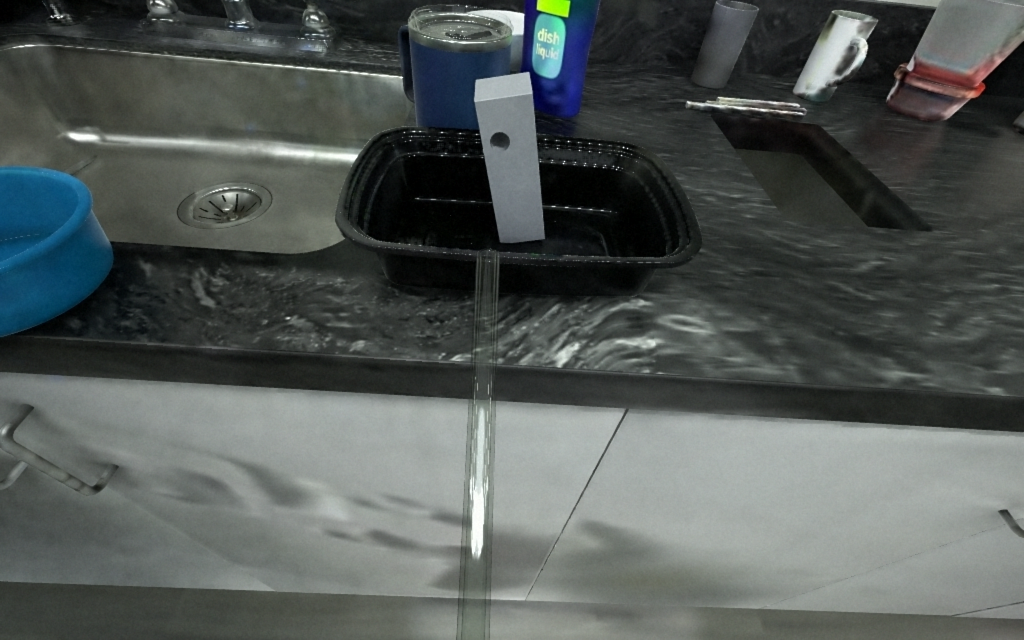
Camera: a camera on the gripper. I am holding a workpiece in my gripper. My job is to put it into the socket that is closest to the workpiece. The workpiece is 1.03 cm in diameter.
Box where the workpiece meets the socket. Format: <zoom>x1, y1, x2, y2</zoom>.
<zoom>340, 100, 650, 410</zoom>
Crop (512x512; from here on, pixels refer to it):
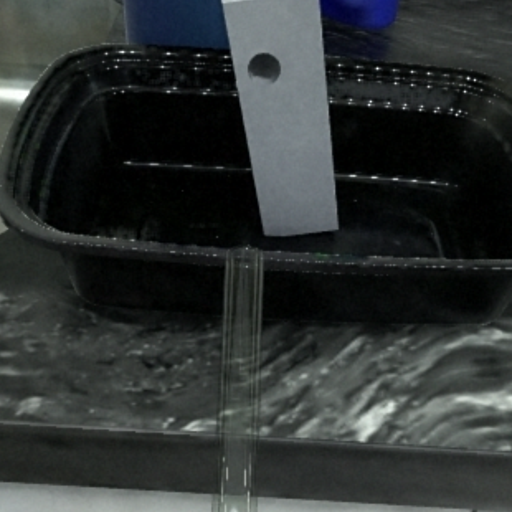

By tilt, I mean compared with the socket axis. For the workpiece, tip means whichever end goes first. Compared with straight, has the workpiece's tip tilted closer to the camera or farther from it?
Closer to the camera.

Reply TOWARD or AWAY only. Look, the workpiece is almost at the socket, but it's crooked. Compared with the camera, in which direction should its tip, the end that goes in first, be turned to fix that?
AWAY

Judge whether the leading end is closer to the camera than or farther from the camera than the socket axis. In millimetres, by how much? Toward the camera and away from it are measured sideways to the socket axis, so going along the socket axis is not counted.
closer, 2.5 mm

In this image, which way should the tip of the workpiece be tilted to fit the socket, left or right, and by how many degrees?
Left, 2 degrees

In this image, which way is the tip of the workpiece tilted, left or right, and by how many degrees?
Right, 2 degrees
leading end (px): (244, 254)
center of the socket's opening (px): (264, 69)
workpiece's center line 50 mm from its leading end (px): (237, 435)
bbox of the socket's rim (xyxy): [247, 53, 280, 85]
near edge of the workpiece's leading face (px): (244, 244)
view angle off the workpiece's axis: 59°
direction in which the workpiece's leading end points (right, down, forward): [0.01, -0.92, 0.39]
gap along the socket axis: 113.1 mm
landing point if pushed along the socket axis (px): (246, 62)
